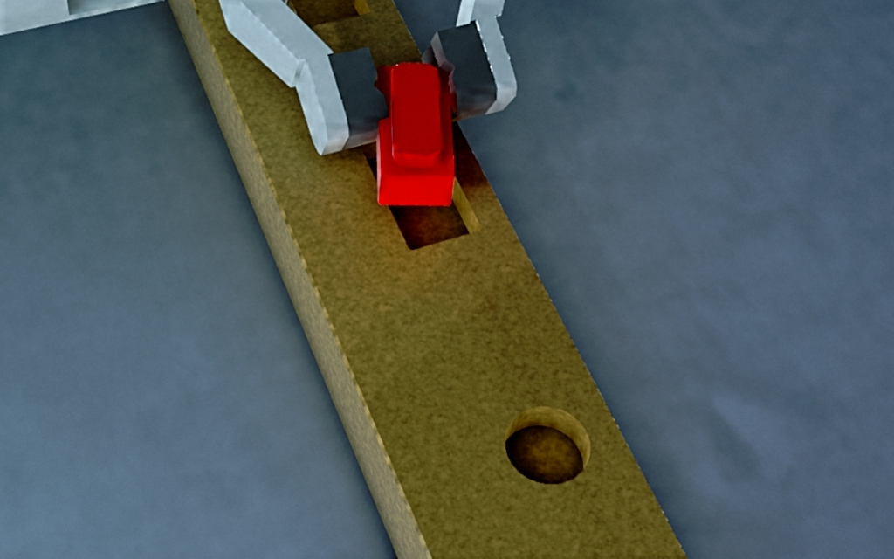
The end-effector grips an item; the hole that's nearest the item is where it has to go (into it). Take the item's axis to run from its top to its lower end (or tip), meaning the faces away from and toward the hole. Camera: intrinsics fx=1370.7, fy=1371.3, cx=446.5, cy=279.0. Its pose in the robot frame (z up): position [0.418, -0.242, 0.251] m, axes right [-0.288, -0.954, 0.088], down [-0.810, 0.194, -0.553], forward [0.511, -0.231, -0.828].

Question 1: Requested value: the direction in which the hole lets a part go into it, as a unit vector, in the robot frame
[0.00, 0.00, -1.00]

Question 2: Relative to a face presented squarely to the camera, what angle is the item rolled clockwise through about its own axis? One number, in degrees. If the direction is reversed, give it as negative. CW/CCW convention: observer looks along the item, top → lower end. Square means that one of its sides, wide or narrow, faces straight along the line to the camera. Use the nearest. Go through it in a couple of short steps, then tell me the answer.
Across its lower end, its midline runs from (376, 148) to (448, 150)
Square to the camera, that would run from (376, 145) to (448, 153)
So it's rolled about 6° anticlockwise
Answer: -6

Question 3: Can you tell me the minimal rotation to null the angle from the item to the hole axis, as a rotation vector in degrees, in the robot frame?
[0, -1, 0]

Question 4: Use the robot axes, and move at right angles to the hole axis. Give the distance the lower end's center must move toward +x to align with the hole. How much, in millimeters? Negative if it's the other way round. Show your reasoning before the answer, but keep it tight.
Move to the right ≈ 2.3 mm, along [-0.36, -0.93, 0.00]
Move away from the viewer ≈ -3.2 mm, along [0.93, -0.36, 0.00]
x: 2.3 × -0.36 + -3.2 × 0.93 = -3.8 mm
Answer: -3.8

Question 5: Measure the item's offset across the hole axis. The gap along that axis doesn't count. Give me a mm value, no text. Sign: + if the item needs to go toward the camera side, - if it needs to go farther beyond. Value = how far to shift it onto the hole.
3.2

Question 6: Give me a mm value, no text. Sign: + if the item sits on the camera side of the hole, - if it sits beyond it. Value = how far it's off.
-3.2

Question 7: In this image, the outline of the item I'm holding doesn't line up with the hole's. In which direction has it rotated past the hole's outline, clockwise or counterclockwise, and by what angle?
Clockwise, 20°.

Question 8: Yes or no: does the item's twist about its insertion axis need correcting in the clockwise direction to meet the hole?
No

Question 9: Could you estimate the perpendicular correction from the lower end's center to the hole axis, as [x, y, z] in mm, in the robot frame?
[-3.8, -1.0, 0.0]

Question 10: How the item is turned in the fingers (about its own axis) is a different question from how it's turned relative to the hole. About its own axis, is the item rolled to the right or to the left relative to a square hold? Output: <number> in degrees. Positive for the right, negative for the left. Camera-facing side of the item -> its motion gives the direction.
-19

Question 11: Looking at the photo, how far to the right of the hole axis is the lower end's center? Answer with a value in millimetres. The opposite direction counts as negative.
-2.3

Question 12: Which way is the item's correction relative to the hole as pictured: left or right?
Right

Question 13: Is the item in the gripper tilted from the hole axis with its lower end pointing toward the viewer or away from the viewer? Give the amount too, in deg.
Toward, 1°

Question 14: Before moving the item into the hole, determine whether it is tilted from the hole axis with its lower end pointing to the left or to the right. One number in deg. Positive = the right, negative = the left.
0

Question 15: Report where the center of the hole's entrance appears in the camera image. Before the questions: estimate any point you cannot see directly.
(418, 184)

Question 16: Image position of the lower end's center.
(412, 149)

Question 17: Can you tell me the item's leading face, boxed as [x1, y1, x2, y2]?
[375, 95, 451, 206]

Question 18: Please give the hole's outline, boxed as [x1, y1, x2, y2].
[357, 121, 482, 250]

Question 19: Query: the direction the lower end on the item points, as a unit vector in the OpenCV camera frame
[-0.08, 0.56, 0.82]

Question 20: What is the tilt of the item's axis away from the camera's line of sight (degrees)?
40°

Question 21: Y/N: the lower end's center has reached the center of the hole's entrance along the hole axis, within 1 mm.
No

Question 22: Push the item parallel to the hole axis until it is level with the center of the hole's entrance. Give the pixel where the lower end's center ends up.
(410, 172)
